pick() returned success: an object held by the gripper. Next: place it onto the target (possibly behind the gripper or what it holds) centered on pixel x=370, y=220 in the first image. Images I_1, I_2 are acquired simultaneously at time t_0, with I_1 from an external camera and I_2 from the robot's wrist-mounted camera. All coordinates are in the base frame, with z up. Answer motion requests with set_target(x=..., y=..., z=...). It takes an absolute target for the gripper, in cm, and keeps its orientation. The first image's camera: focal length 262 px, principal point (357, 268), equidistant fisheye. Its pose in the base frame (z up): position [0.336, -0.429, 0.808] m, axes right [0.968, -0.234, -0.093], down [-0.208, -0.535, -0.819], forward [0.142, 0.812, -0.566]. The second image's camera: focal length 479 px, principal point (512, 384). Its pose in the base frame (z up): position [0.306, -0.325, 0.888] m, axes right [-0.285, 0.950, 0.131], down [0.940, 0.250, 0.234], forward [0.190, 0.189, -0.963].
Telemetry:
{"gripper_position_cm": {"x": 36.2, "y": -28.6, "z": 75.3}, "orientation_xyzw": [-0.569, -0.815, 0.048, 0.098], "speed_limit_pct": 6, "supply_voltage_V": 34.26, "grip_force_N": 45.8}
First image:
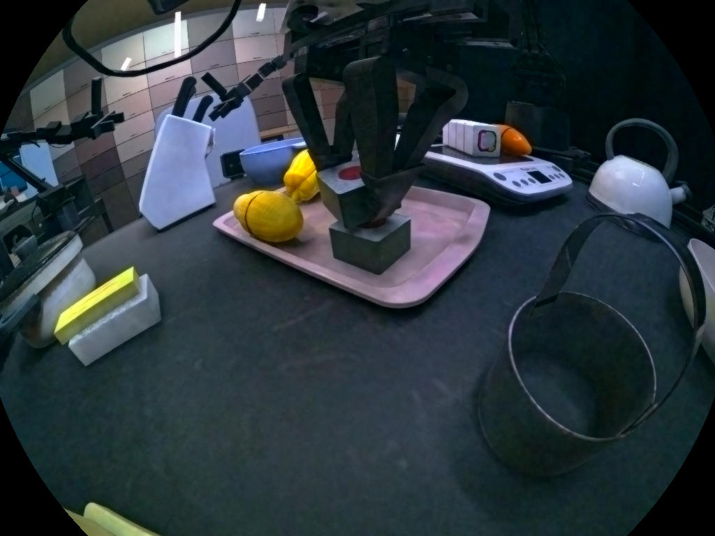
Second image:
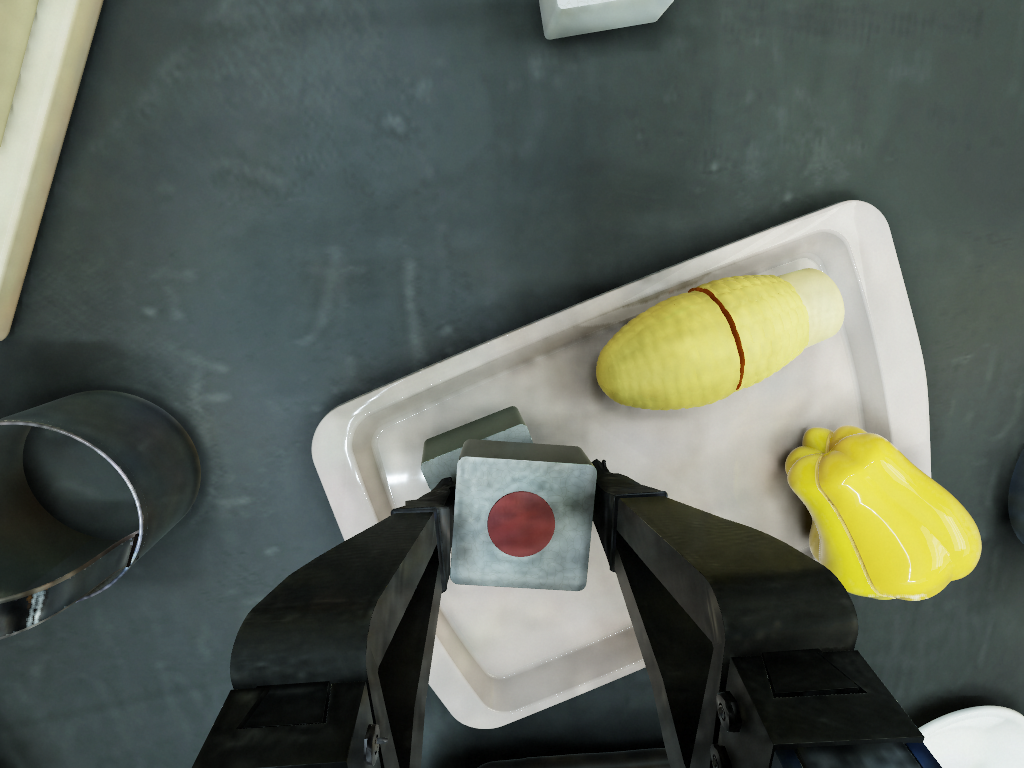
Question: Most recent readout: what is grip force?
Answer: 45.8 N

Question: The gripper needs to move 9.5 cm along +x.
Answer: set_target(x=45.7, y=-28.6, z=75.3)
